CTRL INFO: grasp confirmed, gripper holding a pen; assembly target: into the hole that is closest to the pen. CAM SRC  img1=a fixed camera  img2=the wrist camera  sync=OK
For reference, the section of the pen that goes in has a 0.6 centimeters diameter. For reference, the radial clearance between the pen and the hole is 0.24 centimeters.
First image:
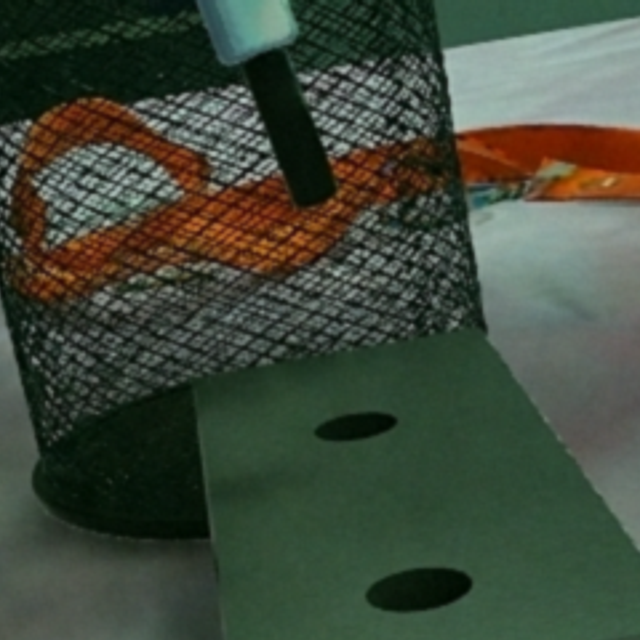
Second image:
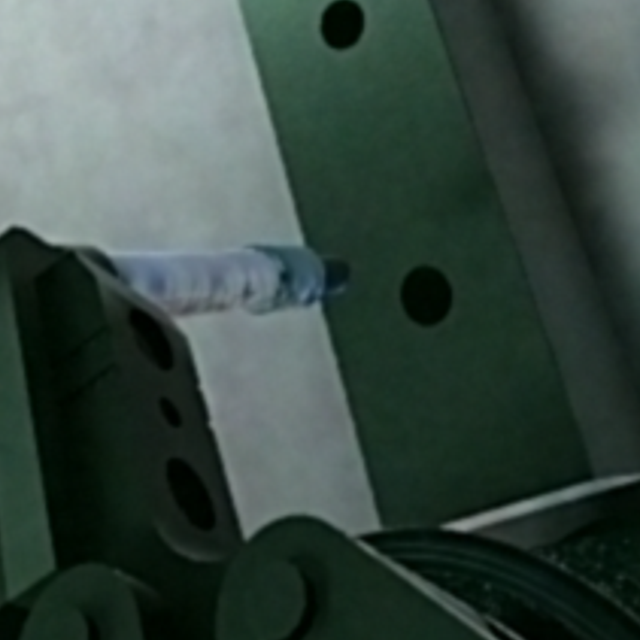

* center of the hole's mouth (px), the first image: [355, 426]
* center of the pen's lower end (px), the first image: [319, 203]
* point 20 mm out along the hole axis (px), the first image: [332, 276]
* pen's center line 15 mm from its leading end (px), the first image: [274, 86]
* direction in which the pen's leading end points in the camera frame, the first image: [0.36, 0.91, 0.21]
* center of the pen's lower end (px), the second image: [336, 273]
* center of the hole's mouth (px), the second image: [425, 295]
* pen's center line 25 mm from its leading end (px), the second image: [283, 277]
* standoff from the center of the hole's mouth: 30 mm
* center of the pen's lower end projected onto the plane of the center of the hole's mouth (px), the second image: [423, 281]
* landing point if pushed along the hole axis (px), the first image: [355, 432]
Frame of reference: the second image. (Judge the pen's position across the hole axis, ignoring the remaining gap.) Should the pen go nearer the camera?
Yes
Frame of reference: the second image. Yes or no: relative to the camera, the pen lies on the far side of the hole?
Yes
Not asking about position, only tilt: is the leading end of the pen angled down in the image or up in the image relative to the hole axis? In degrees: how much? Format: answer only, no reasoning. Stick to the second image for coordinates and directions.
3.1° up
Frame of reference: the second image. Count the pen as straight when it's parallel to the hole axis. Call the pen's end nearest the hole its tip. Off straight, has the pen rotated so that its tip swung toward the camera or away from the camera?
Away from the camera
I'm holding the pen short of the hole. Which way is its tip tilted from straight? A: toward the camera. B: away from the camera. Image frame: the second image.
B
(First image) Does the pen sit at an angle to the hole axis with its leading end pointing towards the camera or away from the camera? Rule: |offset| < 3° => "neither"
towards
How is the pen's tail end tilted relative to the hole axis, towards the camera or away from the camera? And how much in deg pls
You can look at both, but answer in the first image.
7.5° away
